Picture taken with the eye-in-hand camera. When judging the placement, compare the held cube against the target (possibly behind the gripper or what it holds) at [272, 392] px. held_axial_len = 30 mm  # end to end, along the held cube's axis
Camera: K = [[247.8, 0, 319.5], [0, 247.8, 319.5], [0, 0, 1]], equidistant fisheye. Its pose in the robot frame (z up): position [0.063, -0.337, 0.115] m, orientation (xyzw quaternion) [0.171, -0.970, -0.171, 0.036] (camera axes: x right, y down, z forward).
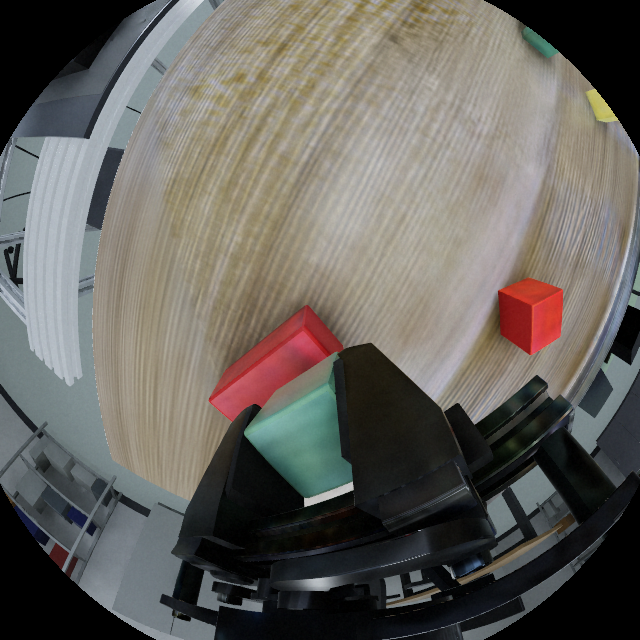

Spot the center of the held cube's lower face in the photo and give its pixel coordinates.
x=328, y=402

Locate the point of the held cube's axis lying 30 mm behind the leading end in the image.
x=315, y=452

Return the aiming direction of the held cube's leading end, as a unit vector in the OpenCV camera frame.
[0.14, -0.13, 0.98]

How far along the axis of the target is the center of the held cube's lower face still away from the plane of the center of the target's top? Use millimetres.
13.0 mm

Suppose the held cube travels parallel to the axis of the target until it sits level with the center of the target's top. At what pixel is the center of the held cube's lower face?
x=327, y=382

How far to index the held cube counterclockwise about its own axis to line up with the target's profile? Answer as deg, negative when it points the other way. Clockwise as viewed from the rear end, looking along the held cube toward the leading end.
+2

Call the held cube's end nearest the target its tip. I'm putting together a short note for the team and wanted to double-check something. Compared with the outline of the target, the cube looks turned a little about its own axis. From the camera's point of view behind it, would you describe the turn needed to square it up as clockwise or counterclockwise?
Counterclockwise

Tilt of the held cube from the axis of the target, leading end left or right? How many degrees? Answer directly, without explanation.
Right, 10°

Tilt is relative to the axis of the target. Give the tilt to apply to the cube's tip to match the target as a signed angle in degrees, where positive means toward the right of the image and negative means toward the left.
-10°

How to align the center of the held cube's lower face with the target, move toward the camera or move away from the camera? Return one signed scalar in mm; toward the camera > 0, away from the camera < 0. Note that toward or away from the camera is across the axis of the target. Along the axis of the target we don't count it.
-8.1

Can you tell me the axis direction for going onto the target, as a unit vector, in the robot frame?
[0.00, 0.00, -1.00]

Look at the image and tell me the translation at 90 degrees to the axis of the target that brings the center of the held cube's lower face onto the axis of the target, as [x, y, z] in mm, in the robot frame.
[19.9, 13.0, 0.0]

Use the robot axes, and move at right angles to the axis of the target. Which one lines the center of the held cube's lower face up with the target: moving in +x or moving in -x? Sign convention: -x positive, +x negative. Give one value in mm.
-19.9

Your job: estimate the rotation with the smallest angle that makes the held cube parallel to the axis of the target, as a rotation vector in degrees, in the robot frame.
[-8, -13, 0]

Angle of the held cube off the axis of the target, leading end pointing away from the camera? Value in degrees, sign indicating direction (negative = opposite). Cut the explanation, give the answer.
+11

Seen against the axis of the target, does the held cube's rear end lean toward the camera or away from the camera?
Toward

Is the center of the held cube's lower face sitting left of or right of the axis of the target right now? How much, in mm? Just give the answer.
Right, 22.3 mm

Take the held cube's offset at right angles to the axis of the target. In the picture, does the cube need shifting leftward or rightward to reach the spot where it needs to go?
It needs shifting leftward.
